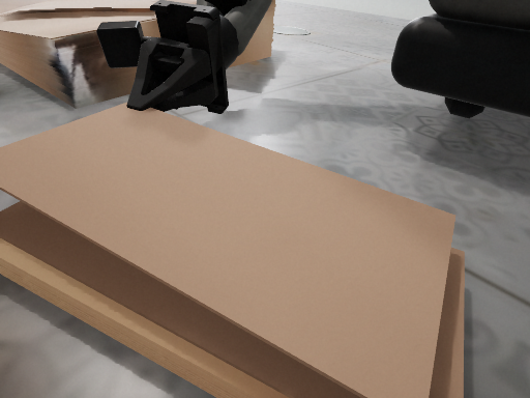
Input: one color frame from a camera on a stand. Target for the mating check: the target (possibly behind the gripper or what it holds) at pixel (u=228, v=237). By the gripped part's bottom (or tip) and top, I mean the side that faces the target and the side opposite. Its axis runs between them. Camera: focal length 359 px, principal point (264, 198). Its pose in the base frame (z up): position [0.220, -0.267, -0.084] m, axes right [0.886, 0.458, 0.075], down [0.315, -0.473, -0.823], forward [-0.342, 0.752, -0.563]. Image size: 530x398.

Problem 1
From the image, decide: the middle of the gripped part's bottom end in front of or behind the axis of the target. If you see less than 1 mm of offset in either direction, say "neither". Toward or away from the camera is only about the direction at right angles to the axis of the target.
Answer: behind
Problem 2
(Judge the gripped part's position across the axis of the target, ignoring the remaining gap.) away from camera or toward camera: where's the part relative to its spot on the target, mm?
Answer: away from camera, 13.9 mm
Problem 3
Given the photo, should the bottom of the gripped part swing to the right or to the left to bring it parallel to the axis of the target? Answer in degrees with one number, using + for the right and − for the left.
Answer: +1
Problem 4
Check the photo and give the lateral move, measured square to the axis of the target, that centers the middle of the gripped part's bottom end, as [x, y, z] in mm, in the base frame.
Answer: [16.6, -5.7, 0.0]
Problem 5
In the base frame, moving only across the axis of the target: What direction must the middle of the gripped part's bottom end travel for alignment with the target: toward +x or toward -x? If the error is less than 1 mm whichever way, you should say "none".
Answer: +x
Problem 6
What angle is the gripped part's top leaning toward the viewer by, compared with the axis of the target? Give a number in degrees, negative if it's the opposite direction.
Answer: +1
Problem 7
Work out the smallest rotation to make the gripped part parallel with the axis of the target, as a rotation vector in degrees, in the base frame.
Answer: [0, -1, 0]
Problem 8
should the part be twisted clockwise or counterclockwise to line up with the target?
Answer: counterclockwise
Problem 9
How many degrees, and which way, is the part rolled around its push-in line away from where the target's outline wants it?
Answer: 2° clockwise.
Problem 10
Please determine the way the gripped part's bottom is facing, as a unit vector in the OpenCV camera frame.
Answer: [-0.10, 0.81, 0.58]
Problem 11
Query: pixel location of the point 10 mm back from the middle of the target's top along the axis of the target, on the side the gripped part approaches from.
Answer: (228, 224)
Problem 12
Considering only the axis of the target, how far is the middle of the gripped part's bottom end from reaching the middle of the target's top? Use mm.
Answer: 23.4 mm
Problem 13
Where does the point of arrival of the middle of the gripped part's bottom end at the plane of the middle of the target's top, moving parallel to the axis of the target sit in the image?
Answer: (210, 223)
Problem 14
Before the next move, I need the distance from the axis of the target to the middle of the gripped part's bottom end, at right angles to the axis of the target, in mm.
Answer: 17.5 mm
